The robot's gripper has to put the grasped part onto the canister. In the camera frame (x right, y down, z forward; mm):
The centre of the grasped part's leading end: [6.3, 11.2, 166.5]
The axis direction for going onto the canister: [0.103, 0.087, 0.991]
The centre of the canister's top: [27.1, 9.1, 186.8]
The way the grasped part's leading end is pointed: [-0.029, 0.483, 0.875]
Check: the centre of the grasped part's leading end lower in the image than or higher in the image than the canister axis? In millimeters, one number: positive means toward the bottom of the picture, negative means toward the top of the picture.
4

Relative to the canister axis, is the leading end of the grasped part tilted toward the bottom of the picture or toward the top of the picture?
down

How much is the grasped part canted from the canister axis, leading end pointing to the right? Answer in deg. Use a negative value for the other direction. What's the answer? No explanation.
-7

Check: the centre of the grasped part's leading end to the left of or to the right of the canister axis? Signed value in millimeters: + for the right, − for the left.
-19
